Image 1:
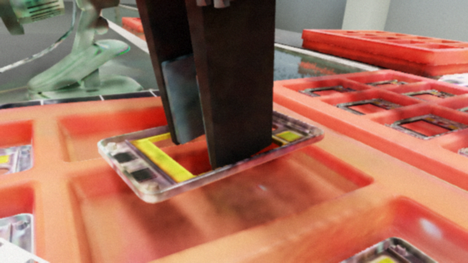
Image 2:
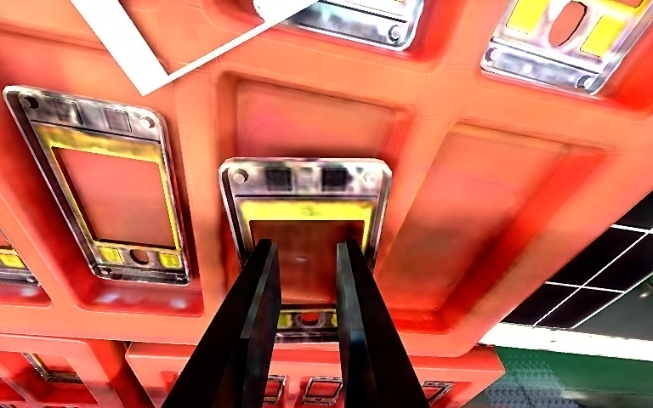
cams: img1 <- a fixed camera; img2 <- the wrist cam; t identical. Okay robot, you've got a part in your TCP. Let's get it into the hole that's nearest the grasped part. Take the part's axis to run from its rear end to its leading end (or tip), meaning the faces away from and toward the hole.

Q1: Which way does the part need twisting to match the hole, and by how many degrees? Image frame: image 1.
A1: Clockwise, 9°

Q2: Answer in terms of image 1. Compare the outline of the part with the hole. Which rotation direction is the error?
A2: Counterclockwise

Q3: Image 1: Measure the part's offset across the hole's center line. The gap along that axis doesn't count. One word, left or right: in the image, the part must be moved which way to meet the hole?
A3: right

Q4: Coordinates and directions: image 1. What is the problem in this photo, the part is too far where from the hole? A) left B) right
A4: A

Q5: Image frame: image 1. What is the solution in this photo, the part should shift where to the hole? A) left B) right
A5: B

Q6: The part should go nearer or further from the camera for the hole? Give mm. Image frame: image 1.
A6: Nearer, 5.1 mm.

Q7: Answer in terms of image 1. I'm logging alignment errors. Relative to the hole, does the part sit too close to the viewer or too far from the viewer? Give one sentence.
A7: It sits too far from the viewer.

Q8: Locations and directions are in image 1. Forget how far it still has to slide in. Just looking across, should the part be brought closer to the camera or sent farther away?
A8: closer
